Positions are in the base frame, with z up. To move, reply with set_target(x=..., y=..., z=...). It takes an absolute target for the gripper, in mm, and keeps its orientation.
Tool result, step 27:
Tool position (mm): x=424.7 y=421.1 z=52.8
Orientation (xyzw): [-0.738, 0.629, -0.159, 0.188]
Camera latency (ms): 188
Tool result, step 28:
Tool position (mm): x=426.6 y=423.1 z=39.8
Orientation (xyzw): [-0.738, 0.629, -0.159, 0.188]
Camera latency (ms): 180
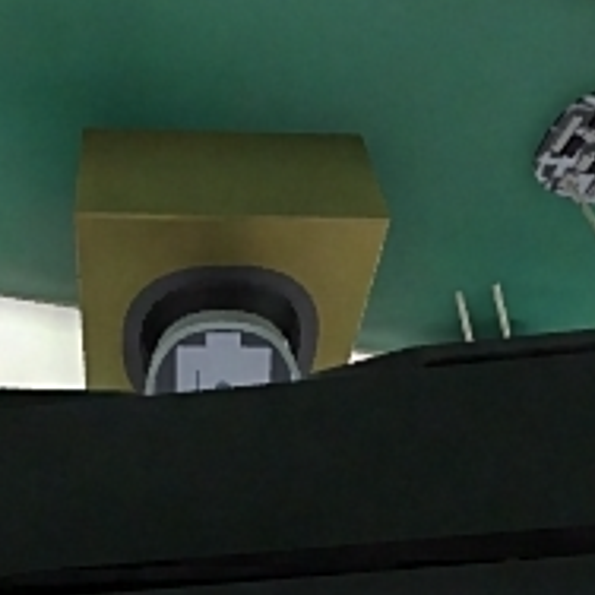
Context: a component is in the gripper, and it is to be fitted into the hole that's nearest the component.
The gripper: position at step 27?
x=424.7 y=421.1 z=52.8
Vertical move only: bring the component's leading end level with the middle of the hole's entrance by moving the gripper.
set_target(x=426.6, y=423.1, z=30.1)
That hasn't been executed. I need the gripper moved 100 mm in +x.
set_target(x=526.6, y=423.1, z=39.8)
